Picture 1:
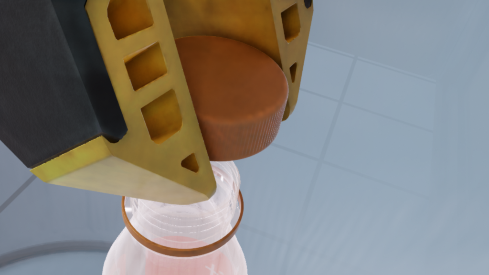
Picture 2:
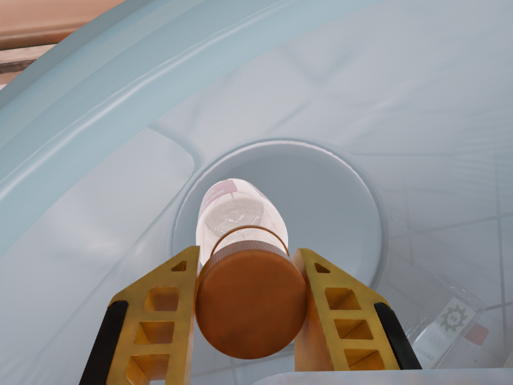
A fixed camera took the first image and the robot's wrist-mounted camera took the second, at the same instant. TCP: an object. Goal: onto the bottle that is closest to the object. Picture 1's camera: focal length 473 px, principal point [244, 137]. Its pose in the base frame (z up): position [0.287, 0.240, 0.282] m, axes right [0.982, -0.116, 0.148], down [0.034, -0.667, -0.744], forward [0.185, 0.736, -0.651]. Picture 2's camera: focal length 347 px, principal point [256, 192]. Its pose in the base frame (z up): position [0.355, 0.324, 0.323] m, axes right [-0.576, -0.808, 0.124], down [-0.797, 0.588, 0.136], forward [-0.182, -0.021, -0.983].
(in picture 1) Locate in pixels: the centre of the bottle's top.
[186, 174]
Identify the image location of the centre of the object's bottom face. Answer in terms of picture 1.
[210, 111]
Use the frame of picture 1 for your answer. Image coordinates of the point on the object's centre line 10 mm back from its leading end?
[215, 83]
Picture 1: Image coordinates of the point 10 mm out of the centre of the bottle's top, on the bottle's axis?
[188, 151]
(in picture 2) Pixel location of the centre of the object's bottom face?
[249, 291]
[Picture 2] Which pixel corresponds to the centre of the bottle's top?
[253, 275]
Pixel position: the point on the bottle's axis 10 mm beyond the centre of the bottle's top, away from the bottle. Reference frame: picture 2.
[255, 284]
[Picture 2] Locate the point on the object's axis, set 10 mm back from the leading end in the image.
[252, 302]
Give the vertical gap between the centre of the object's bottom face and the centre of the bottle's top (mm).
24.6 mm
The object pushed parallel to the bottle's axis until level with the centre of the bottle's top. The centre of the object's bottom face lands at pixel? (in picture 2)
[243, 269]
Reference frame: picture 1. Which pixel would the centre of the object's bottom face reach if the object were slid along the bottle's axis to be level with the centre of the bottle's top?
[203, 171]
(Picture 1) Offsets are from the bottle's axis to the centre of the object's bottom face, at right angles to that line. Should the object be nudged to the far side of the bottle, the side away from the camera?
No
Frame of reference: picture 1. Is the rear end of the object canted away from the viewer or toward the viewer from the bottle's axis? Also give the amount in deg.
Toward, 1°
